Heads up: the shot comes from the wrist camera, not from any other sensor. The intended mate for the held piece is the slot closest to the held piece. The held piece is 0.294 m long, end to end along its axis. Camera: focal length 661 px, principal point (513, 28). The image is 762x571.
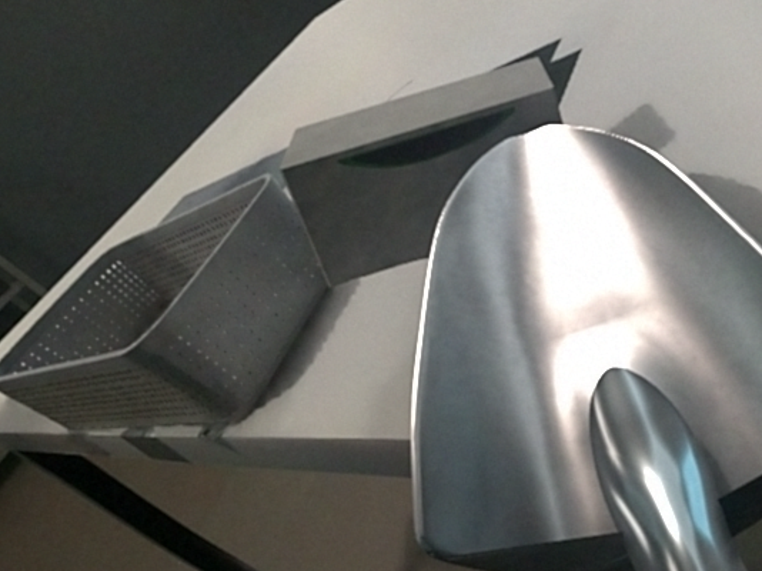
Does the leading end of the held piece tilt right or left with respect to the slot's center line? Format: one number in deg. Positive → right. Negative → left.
-1
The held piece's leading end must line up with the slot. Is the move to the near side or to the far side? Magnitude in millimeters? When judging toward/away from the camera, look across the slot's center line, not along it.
4.3 mm to the far side
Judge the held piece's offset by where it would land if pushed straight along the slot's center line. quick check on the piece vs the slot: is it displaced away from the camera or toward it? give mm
toward the camera, 4.3 mm
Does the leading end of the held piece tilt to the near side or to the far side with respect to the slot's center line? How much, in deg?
2 degrees to the near side
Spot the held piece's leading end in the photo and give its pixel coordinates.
(527, 132)
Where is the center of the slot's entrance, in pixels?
(430, 145)
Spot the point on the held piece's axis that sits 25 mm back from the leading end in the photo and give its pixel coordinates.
(541, 170)
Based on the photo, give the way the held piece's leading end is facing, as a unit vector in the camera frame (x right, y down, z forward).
[-0.15, -0.30, 0.94]
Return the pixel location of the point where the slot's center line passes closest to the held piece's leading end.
(431, 164)
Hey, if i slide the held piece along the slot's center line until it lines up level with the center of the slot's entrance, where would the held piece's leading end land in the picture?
(521, 116)
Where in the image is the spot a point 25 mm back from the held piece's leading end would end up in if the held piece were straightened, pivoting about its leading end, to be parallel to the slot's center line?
(540, 168)
